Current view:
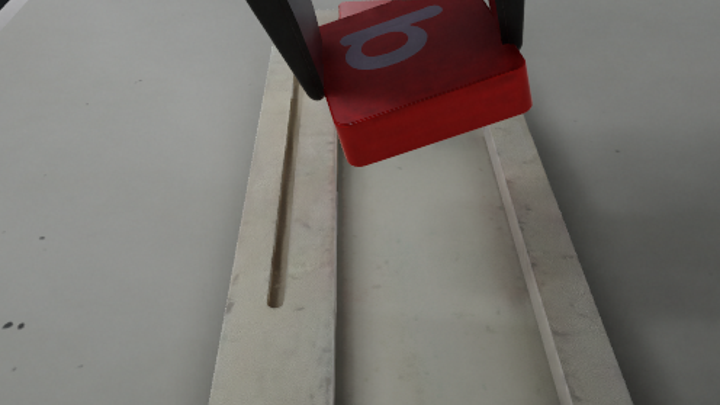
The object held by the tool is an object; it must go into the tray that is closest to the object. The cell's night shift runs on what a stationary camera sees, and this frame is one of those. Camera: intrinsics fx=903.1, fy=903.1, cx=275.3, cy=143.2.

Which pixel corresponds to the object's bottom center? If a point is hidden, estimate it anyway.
(417, 88)
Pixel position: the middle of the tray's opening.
(425, 222)
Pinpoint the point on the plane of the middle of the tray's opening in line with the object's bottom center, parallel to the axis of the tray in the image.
(416, 222)
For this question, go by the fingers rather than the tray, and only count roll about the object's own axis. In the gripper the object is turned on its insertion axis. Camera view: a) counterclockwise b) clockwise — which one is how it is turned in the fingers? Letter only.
a
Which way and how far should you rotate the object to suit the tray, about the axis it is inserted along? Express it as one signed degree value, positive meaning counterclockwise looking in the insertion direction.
-9.9°
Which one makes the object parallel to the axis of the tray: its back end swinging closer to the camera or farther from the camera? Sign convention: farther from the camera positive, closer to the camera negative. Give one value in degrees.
12.2
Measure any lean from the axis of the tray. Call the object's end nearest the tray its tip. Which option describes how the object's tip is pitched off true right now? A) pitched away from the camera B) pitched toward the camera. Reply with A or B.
A
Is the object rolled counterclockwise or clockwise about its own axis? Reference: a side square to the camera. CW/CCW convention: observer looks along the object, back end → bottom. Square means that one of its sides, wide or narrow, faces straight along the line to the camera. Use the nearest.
counterclockwise
